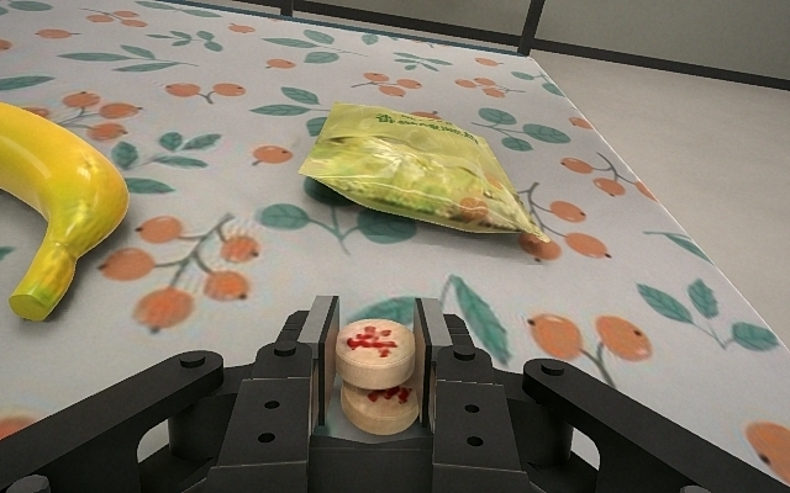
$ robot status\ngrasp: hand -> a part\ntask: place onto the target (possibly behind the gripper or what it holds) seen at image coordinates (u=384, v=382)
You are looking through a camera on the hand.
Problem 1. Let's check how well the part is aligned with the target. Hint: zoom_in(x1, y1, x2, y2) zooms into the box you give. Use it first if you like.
zoom_in(290, 310, 450, 470)
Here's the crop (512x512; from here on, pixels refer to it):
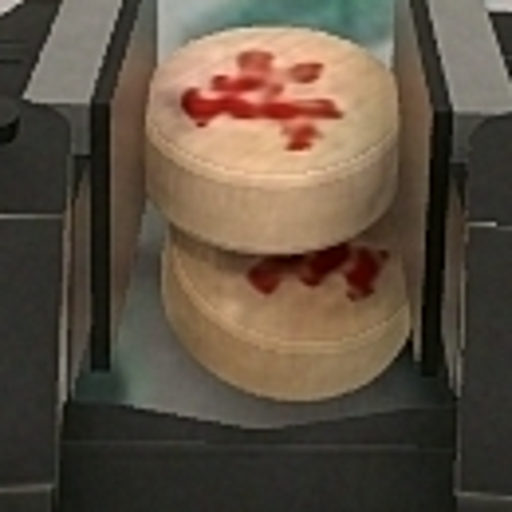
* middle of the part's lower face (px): [271, 176]
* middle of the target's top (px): [300, 231]
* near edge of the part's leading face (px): [249, 261]
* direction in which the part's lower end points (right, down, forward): [-0.03, 0.91, 0.41]
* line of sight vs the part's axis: 53°
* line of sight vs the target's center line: 41°
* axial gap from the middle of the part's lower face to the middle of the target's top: 2.9 mm
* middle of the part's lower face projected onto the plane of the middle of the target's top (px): [268, 196]
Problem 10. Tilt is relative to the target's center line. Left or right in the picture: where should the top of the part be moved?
Right
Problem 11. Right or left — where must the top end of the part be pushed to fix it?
It must be pushed to the right.
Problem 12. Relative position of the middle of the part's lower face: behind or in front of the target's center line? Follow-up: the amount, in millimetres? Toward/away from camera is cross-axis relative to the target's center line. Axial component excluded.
behind, 3.4 mm
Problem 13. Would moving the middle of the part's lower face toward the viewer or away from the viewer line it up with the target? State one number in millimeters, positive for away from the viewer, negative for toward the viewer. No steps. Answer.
-3.4
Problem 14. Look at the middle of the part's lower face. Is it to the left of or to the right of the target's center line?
left
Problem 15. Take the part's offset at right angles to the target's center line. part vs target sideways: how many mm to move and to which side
3.7 mm, right
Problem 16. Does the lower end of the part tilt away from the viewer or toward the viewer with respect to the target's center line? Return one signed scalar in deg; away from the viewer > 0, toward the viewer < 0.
-10
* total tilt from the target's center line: 13°
